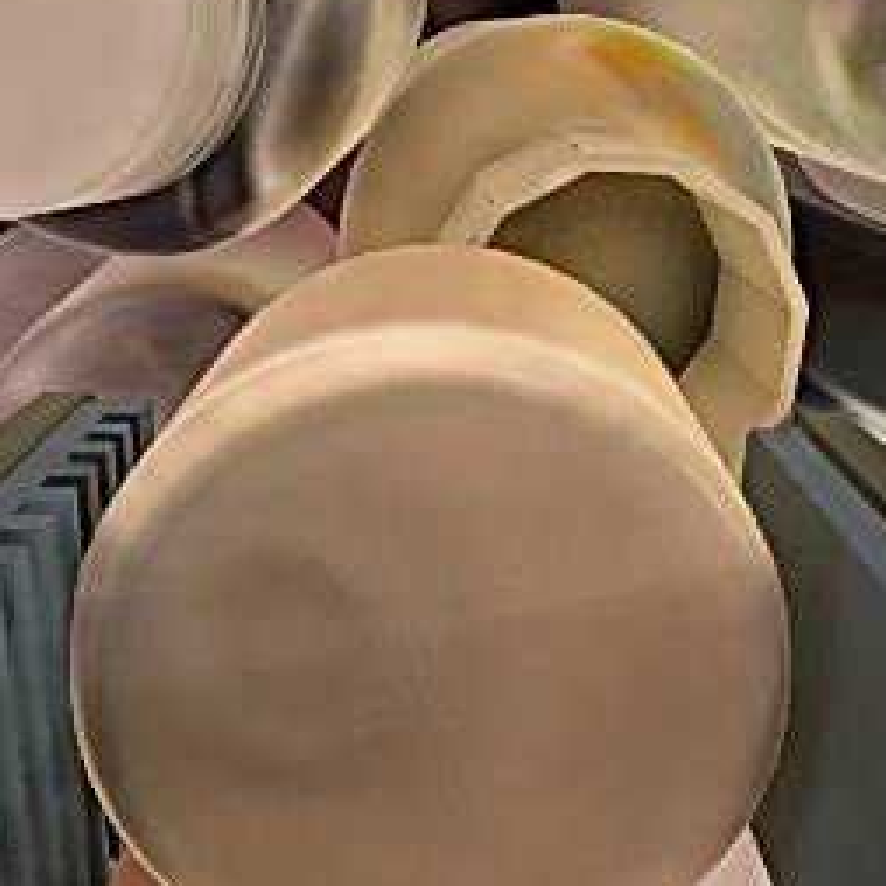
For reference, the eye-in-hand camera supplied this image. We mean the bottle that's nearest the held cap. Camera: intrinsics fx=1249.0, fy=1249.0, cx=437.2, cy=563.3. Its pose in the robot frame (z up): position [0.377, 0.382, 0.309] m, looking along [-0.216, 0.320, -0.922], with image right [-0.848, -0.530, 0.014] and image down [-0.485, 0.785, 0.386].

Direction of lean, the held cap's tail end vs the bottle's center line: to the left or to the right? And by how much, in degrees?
1° left
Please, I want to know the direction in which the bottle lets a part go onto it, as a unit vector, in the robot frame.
[0.00, 0.00, -1.00]
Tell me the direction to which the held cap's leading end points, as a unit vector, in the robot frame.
[-0.03, 0.01, -1.00]
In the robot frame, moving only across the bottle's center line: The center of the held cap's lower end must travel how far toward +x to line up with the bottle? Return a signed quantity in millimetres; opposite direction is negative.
-9.8
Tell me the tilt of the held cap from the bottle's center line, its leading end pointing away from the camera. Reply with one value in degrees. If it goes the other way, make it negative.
1
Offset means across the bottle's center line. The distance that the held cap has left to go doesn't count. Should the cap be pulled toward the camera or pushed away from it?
pulled
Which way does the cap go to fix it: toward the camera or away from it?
Toward the camera, 2.0 mm.
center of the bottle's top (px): (618, 349)
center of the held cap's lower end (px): (439, 509)
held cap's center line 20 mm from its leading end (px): (439, 616)
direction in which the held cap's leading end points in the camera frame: [0.00, -0.37, 0.93]
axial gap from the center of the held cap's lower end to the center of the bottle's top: 20.9 mm
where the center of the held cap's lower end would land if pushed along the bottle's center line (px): (436, 430)
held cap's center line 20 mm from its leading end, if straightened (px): (445, 622)
